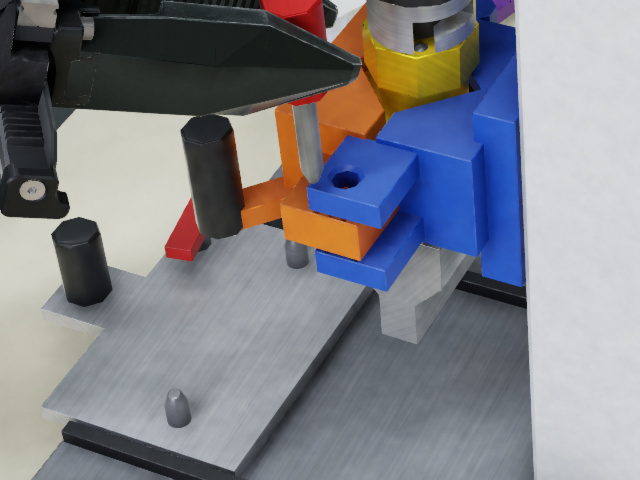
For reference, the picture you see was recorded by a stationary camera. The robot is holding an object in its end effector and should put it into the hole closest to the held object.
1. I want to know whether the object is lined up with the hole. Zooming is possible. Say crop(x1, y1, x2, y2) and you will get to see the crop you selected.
crop(220, 90, 380, 250)
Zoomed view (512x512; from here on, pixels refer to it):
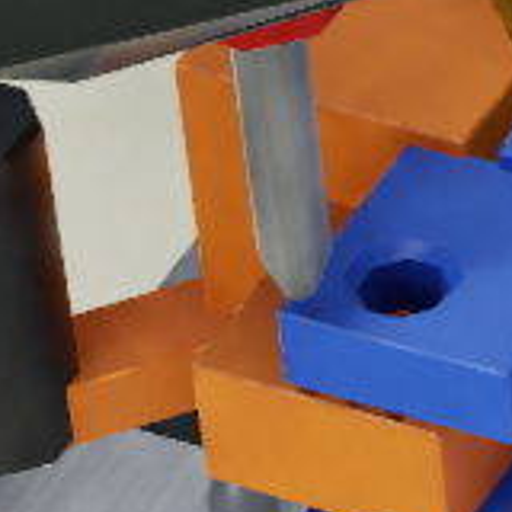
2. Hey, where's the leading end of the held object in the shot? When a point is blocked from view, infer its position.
(300, 291)
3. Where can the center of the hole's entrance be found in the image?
(402, 277)
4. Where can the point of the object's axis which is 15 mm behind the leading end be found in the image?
(283, 159)
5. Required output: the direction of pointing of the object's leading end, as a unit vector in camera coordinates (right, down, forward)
[0.09, 0.71, 0.70]
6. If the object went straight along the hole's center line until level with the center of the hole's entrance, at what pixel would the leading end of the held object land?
(301, 301)
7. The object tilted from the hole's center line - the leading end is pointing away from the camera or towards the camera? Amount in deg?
3.1 degrees away
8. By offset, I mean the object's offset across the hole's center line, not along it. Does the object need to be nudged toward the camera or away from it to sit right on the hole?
Away from it
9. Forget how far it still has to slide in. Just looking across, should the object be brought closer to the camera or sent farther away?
farther away
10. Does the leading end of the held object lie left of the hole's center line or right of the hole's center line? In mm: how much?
8.7 mm left
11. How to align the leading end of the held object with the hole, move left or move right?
Right
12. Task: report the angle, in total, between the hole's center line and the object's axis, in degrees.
3.1
